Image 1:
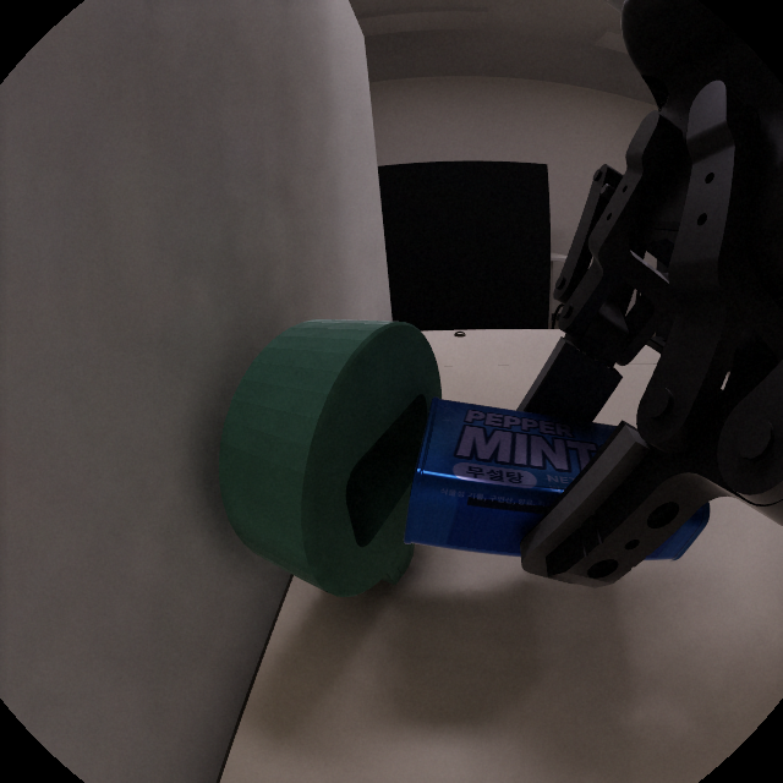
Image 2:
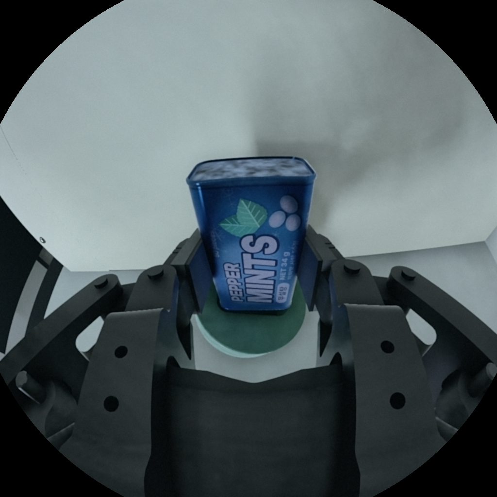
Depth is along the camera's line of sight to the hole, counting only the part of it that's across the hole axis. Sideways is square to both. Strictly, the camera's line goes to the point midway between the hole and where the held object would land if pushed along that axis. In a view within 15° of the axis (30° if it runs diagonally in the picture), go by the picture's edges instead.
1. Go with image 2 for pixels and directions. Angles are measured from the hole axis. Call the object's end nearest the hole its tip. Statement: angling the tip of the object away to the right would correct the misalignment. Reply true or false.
false
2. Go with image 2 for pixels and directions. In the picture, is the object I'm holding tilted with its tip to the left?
No
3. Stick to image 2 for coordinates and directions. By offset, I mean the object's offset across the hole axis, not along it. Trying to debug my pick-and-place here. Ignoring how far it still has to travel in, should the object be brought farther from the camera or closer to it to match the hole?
Farther
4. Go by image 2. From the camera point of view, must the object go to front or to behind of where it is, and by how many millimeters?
To behind, 2.2 mm
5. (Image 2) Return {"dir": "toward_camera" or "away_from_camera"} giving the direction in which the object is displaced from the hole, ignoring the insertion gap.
{"dir": "toward_camera"}
